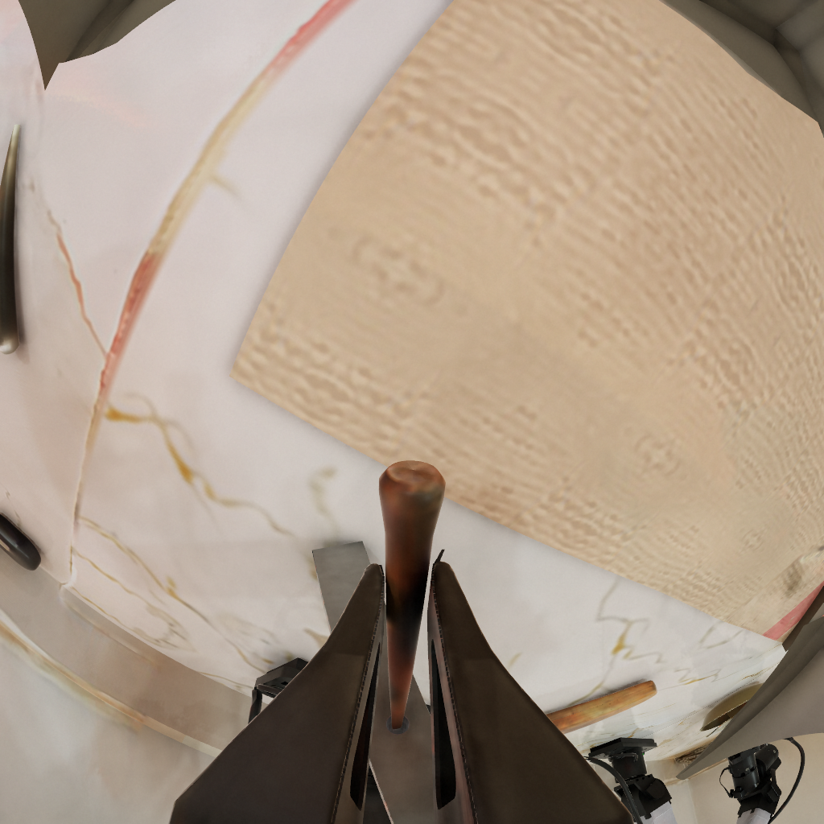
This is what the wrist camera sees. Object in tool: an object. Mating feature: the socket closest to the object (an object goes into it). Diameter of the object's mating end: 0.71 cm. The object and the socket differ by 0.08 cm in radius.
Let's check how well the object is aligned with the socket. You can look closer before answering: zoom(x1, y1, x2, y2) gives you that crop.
zoom(340, 670, 440, 770)
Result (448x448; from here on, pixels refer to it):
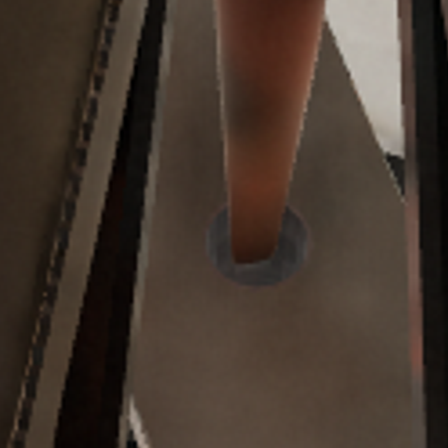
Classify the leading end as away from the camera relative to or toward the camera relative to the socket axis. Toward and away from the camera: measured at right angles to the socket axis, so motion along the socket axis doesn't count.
Toward
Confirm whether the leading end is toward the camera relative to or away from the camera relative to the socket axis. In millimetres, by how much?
Toward, 2 mm
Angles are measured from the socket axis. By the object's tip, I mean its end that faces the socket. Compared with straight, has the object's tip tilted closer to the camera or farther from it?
Closer to the camera.
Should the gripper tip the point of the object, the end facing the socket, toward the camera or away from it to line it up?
Away from it
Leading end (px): (253, 260)
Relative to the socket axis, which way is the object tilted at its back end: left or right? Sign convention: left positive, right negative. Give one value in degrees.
-0.5
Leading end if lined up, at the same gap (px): (257, 237)
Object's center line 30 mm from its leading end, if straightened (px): (259, 153)
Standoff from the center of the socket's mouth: 1 mm
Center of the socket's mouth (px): (257, 242)
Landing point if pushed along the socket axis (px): (253, 264)
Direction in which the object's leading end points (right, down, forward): [-0.06, 0.95, 0.30]
